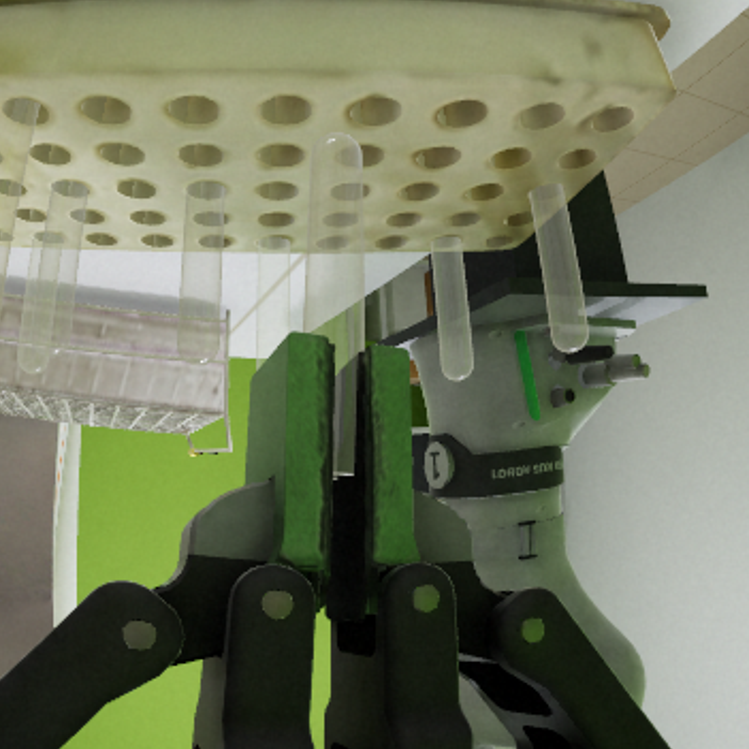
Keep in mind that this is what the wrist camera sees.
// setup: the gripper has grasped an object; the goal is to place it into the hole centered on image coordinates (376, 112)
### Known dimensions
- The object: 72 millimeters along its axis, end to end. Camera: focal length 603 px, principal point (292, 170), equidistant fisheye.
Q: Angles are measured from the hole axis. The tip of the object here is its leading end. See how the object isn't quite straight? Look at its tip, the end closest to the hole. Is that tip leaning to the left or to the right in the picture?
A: Right

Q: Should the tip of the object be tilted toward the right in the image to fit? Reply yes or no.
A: no

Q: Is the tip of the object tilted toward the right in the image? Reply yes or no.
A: yes

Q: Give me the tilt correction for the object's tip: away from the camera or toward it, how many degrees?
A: Toward the camera, 8°

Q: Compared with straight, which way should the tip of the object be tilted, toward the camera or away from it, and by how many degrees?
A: Toward the camera, 8°

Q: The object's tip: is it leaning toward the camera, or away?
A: away

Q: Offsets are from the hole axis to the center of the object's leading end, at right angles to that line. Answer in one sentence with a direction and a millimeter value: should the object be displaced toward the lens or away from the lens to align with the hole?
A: It should be displaced 2.5 mm away from the lens.

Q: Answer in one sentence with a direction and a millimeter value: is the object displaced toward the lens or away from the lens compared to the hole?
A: It is displaced 2.5 mm toward the lens.

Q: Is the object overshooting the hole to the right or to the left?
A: left

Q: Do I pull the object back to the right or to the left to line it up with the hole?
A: right
